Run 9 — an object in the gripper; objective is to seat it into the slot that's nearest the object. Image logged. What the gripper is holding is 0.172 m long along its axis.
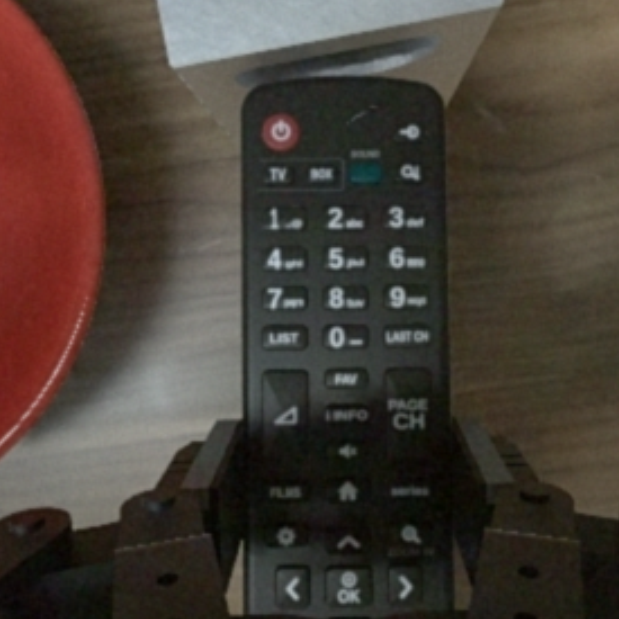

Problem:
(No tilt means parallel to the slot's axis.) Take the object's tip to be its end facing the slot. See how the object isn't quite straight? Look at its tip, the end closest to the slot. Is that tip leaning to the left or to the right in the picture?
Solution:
Right
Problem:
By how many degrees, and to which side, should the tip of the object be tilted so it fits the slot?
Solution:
10.2° to the left
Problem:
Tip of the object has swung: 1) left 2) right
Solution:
2
